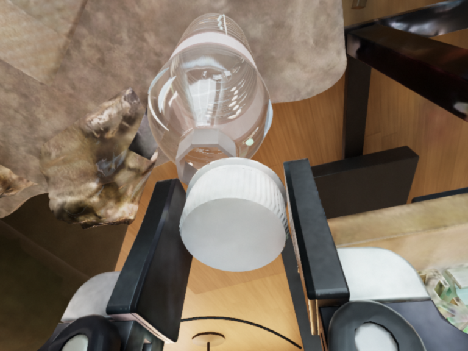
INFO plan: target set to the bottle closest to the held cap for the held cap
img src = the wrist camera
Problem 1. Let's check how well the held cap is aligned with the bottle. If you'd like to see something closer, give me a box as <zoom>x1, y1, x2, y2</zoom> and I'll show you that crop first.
<zoom>150, 80, 340, 270</zoom>
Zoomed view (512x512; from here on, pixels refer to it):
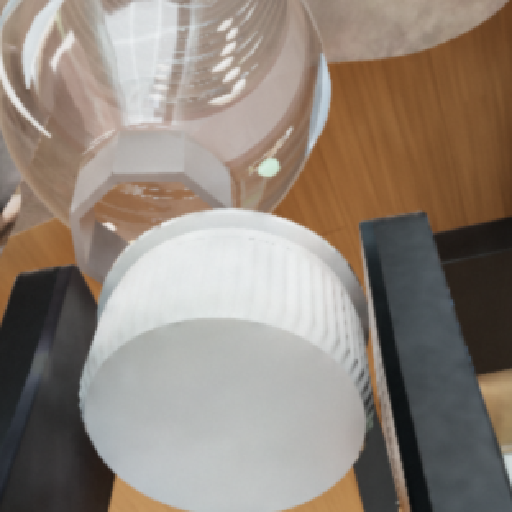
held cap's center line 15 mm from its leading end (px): (224,423)

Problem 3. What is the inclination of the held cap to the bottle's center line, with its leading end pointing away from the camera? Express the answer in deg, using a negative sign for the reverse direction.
5
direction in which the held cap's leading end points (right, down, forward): [0.06, -0.55, 0.84]
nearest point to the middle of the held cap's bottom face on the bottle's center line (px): (145,355)

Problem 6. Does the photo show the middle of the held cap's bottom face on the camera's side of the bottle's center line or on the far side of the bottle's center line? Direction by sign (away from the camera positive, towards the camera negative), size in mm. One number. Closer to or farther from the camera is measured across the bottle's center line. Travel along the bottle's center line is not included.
-4.8

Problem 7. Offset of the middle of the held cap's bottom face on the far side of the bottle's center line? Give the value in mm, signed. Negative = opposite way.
-4.8
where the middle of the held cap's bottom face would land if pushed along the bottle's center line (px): (225,214)
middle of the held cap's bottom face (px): (232,325)
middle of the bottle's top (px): (153,241)
